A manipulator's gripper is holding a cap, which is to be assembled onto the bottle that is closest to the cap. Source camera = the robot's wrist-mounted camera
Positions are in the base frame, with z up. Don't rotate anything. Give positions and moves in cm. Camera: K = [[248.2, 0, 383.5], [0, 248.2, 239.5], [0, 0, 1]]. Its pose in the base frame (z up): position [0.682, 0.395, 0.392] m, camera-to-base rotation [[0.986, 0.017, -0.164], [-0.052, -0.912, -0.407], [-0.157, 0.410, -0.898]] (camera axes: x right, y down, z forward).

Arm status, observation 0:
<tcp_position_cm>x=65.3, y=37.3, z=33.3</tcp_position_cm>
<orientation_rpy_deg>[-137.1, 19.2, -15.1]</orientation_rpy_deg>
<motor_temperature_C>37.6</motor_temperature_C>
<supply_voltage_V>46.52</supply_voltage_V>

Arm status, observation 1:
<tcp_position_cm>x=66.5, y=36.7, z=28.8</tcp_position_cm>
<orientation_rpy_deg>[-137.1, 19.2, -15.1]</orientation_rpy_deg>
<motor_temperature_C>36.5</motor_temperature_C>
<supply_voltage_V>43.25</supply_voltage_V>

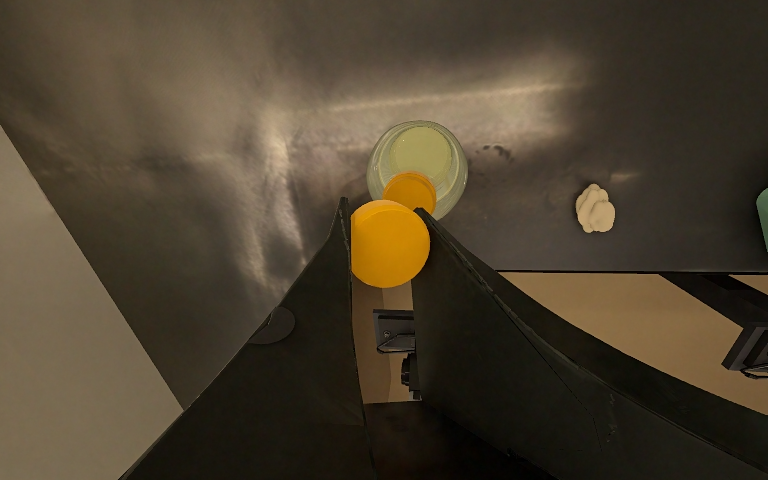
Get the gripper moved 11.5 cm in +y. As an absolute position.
x=66.5, y=48.2, z=28.8
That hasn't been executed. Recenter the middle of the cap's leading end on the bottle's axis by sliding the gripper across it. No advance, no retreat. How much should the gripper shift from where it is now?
x=0.9, y=0.4, z=0.0
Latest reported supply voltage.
43.25 V
